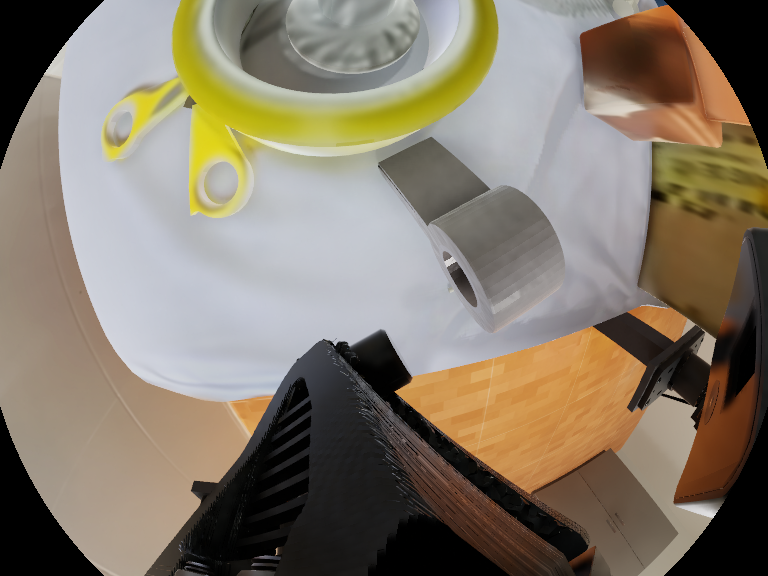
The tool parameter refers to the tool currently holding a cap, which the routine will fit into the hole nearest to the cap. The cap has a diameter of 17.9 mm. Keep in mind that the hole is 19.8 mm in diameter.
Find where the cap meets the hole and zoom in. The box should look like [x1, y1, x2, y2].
[320, 170, 590, 440]
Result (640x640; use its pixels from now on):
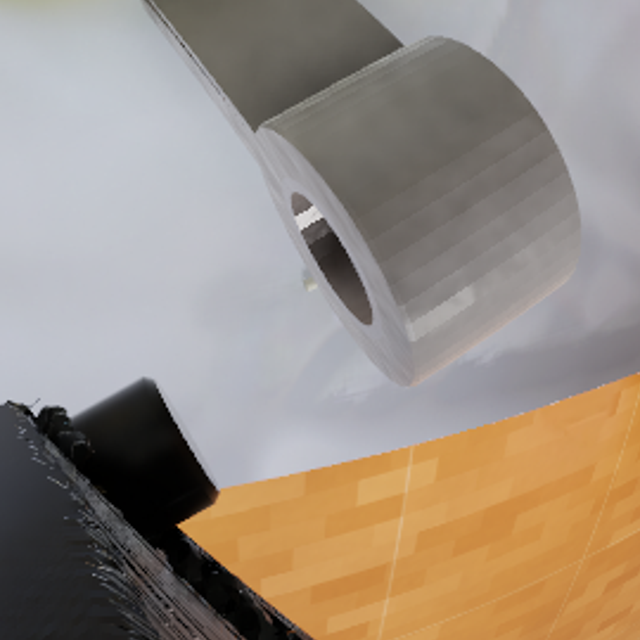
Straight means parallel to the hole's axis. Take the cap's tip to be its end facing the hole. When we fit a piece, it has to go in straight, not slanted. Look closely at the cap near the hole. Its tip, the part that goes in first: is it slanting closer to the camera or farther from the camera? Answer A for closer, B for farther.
B
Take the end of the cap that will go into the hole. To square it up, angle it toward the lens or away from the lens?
Toward the lens
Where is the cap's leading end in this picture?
(187, 434)
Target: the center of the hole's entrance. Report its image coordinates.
(330, 259)
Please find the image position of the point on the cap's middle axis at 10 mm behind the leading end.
(116, 474)
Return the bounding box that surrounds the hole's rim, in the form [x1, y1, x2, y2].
[290, 192, 373, 326]
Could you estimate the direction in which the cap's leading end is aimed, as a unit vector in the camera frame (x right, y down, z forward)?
[0.86, -0.50, 0.02]
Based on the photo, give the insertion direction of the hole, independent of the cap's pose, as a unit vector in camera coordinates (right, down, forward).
[0.86, -0.50, -0.04]
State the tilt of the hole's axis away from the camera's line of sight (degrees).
78.1
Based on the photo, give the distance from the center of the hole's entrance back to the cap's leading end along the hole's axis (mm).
27
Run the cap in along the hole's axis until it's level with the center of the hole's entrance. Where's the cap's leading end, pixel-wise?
(376, 324)
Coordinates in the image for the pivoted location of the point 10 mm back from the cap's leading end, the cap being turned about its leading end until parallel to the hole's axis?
(116, 473)
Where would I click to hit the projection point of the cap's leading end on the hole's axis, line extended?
(151, 363)
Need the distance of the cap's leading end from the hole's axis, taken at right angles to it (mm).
11
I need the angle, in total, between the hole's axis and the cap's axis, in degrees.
3.6
